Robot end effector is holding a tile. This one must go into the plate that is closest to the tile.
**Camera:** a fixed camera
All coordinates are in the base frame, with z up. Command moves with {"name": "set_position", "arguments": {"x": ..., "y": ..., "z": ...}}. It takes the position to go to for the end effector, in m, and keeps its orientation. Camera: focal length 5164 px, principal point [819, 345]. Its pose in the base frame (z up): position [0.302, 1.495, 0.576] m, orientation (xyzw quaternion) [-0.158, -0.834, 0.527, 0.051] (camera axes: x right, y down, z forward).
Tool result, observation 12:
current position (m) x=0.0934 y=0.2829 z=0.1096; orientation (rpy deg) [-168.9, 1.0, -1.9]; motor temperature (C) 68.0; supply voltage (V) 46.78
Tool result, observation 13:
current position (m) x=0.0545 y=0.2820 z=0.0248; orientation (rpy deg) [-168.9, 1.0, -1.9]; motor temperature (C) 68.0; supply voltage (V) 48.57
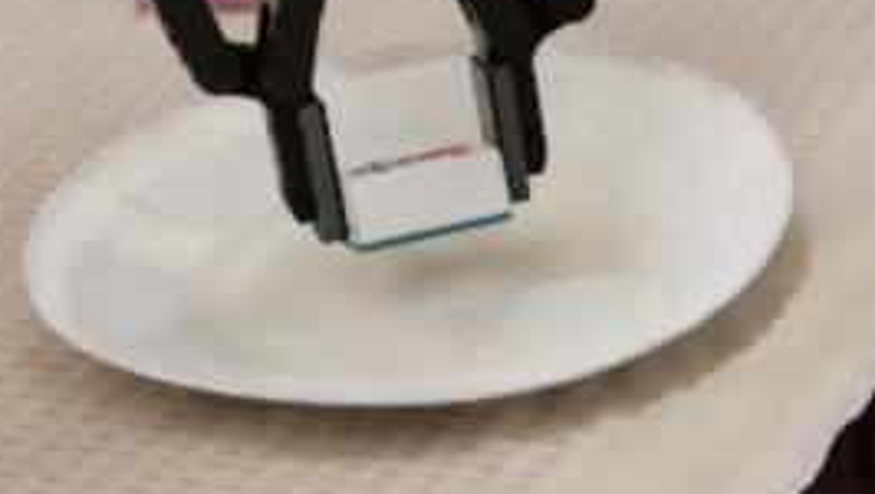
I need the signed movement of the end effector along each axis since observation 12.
x=-0.0389 y=-0.0009 z=-0.0848

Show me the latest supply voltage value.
48.57 V
